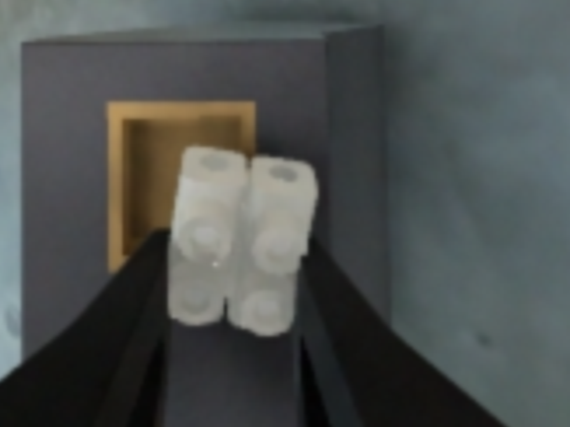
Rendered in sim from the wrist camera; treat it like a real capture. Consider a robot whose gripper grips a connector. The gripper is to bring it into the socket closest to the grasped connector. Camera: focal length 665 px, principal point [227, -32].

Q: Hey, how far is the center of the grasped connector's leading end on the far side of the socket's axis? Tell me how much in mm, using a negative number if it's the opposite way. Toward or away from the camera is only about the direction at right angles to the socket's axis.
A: 0.4
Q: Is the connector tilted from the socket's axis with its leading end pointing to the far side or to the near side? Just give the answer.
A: Near side
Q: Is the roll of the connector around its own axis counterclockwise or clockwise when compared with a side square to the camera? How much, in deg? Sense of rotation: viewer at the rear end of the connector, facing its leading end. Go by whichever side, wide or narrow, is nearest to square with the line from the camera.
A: Clockwise, 9°
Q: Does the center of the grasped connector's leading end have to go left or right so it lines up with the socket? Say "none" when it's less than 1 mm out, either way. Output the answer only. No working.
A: Left
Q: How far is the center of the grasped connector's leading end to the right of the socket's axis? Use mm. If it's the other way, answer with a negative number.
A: 10.4
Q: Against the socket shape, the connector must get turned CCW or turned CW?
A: CCW
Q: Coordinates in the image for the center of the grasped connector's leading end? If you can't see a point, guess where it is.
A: [237, 218]
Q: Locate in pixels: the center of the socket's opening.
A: [182, 186]
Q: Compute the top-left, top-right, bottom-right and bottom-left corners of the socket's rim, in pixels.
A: [121, 117], [241, 116], [243, 256], [122, 256]
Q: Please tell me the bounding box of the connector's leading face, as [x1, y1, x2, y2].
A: [166, 144, 310, 288]
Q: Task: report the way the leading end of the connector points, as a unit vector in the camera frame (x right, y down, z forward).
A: [0.02, -0.22, 0.98]
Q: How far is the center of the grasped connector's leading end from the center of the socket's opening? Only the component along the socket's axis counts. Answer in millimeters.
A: 9.5 mm
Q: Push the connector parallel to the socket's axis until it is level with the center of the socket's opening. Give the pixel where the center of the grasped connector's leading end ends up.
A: [238, 200]
